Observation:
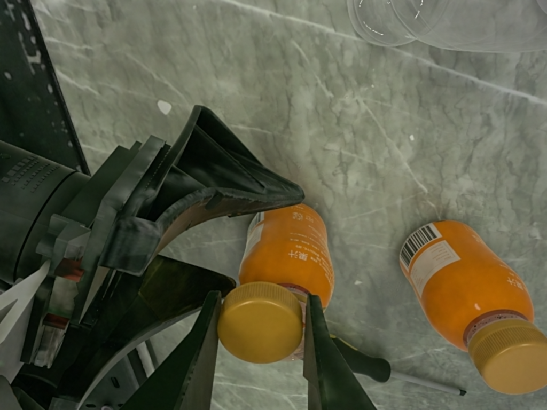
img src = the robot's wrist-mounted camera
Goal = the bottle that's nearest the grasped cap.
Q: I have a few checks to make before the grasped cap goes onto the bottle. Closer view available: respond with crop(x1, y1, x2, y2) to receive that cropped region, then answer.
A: crop(170, 200, 360, 390)
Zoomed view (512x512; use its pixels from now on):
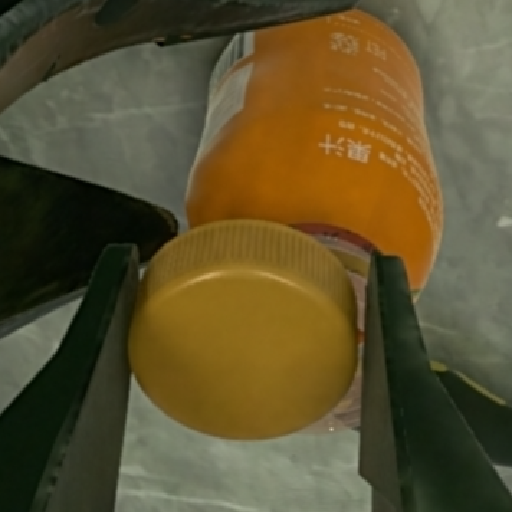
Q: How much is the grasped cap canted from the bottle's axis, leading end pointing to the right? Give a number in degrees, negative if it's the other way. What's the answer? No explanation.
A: -1
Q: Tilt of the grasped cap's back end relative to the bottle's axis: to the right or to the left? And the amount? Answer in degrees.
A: 1° right
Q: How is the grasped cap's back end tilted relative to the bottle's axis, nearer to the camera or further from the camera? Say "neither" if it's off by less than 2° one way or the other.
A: neither
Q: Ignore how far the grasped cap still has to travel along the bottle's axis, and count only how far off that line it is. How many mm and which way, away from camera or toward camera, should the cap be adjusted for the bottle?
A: 22 mm away from the camera.
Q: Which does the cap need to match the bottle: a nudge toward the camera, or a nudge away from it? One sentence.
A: It needs a nudge away from the camera.
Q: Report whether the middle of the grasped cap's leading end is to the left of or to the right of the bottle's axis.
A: left
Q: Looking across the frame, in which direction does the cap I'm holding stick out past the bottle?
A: To the left.
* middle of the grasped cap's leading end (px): [247, 308]
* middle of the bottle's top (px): [310, 375]
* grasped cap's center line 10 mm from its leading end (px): [243, 349]
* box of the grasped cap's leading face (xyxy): [137, 218, 357, 390]
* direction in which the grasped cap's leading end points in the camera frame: [0.03, -0.41, 0.91]
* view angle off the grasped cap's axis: 42°
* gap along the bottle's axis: 0.6 cm
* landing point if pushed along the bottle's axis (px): [249, 284]
